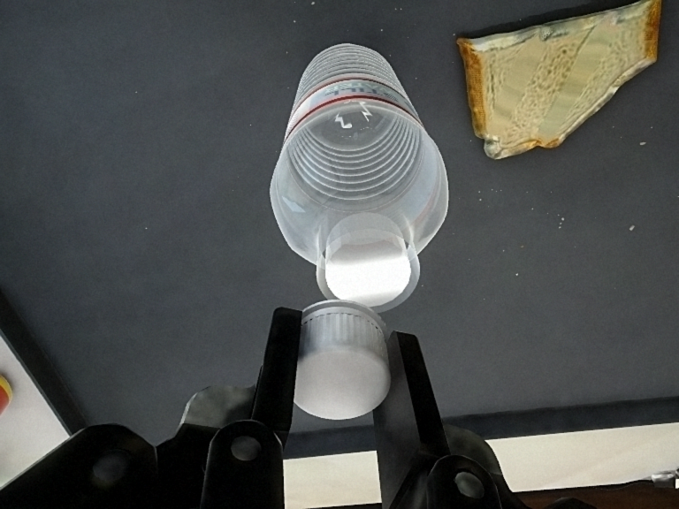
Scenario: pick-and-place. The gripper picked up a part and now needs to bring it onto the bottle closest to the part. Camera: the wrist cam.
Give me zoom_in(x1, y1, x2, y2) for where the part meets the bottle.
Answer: zoom_in(230, 160, 510, 440)
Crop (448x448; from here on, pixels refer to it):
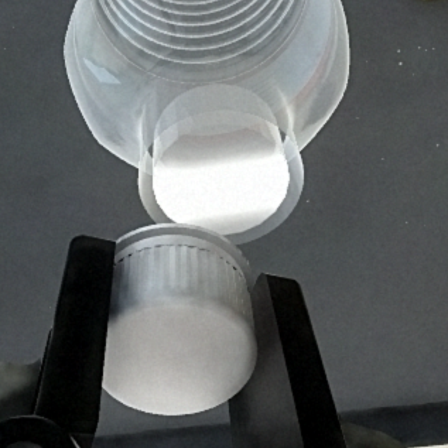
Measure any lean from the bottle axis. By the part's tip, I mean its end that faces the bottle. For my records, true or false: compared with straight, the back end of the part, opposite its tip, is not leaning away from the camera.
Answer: True
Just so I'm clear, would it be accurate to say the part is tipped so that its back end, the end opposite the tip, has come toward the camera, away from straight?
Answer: Yes
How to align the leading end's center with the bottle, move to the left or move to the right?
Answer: right
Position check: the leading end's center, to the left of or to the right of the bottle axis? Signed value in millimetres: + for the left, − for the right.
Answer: +8.9
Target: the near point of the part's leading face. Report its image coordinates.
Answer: [167, 221]
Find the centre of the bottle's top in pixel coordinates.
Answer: [220, 182]
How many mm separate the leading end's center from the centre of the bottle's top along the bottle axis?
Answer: 6.1 mm
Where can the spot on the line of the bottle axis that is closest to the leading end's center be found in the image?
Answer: [223, 205]
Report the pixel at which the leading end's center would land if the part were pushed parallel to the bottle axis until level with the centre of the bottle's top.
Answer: [172, 262]
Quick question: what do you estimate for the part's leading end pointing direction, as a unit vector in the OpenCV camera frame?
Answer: [-0.01, -0.51, 0.86]
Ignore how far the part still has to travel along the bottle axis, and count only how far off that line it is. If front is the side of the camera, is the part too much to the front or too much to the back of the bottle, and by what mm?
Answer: Too much to the back, 16.5 mm.
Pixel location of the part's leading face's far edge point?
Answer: [177, 346]
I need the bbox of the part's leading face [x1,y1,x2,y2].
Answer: [90, 221, 253, 346]
